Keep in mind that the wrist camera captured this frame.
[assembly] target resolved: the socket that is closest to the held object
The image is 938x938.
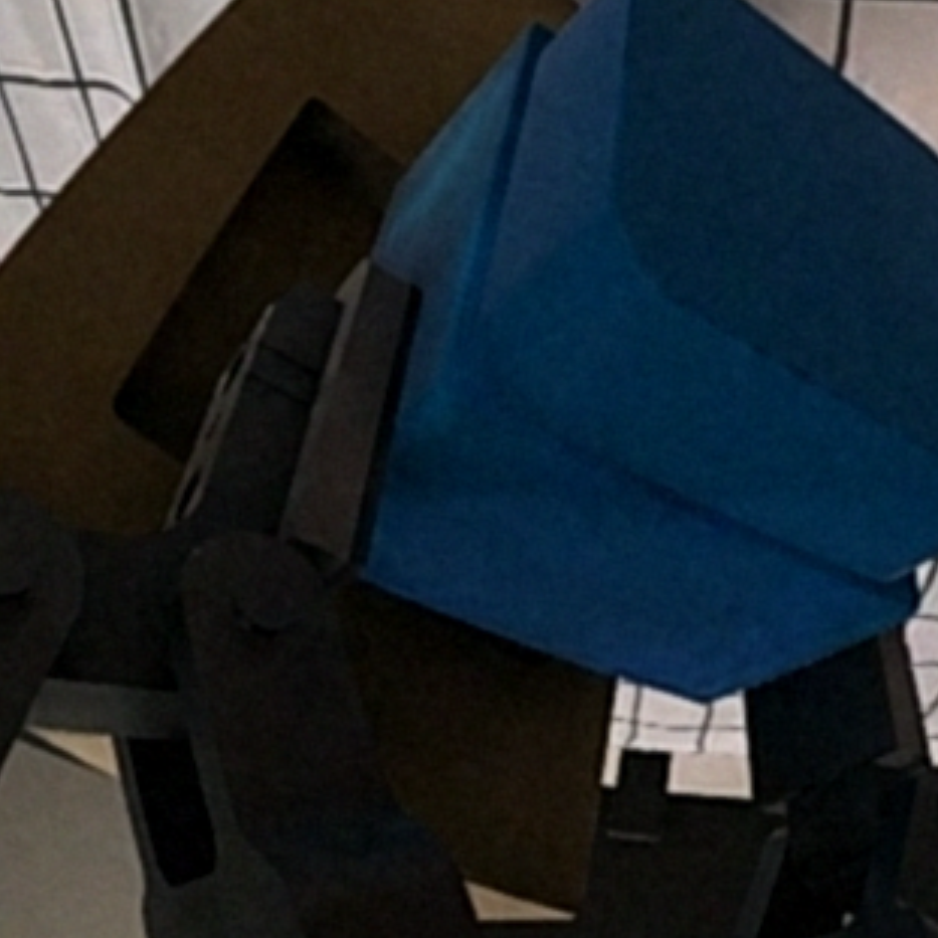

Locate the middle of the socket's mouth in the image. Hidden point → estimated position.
[414, 365]

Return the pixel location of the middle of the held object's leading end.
[542, 437]

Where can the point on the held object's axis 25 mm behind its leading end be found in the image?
[656, 349]

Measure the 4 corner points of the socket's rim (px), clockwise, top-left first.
[312, 92], [616, 330], [549, 675], [105, 410]

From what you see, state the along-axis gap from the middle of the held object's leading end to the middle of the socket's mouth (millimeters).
10.3

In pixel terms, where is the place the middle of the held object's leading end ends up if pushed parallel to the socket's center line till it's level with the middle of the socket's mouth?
[498, 462]

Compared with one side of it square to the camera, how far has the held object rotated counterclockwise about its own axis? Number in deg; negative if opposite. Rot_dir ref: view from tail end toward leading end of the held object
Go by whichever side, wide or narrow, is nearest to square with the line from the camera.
35

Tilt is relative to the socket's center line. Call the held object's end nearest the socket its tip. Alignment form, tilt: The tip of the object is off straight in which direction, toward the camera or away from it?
The tip is off straight by 2° away from the camera.

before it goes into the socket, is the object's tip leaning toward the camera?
no

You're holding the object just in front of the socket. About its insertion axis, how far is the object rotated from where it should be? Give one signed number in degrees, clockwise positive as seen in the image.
-4°

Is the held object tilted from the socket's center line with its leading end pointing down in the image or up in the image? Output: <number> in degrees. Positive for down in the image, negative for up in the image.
5

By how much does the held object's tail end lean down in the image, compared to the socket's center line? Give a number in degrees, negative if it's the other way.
-5

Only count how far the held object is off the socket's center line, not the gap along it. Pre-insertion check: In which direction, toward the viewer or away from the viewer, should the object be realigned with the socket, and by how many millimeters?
Toward the viewer, 3.2 mm

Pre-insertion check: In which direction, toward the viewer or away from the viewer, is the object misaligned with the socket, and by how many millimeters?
Away from the viewer, 3.2 mm
